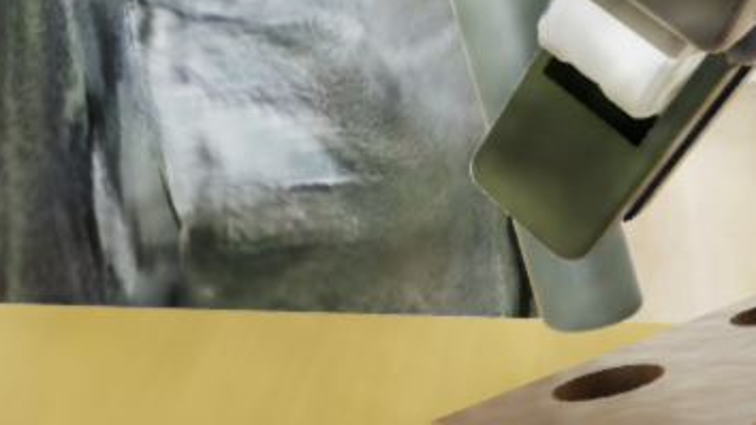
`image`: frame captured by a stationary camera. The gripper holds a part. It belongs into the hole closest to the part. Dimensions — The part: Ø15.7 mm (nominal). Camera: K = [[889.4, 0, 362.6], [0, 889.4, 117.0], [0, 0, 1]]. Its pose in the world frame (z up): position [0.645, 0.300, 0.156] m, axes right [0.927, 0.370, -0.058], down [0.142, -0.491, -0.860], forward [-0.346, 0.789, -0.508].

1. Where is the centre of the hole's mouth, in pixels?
(607,382)
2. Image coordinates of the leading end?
(595,318)
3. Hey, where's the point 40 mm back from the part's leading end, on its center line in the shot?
(523,69)
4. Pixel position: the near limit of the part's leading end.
(599,332)
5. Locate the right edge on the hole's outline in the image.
(665,368)
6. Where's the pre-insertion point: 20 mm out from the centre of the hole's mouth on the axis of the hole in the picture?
(568,253)
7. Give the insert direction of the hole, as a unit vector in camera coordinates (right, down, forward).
[0.27, 0.96, -0.11]
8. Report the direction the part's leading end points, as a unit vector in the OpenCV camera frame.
[0.27, 0.96, -0.02]
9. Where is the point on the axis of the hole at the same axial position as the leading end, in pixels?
(589,322)
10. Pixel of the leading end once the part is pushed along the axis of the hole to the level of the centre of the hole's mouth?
(613,378)
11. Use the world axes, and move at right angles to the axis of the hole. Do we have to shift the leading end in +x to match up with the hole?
No
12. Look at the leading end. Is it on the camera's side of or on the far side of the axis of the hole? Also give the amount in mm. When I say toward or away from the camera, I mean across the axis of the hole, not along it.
Far side, 1.7 mm
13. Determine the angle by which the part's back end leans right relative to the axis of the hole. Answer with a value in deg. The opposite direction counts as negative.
+1
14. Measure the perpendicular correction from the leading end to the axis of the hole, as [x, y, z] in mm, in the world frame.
[-0.7, -1.7, 0.7]
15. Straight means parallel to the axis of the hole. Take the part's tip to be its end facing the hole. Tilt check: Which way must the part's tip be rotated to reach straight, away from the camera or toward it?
The tip must be rotated 5° toward the camera.
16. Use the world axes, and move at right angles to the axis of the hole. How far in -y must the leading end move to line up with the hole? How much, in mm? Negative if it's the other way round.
+1.7
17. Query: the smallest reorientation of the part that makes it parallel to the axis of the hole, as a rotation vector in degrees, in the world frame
[-5, -3, -1]
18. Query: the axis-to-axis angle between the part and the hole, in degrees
6°
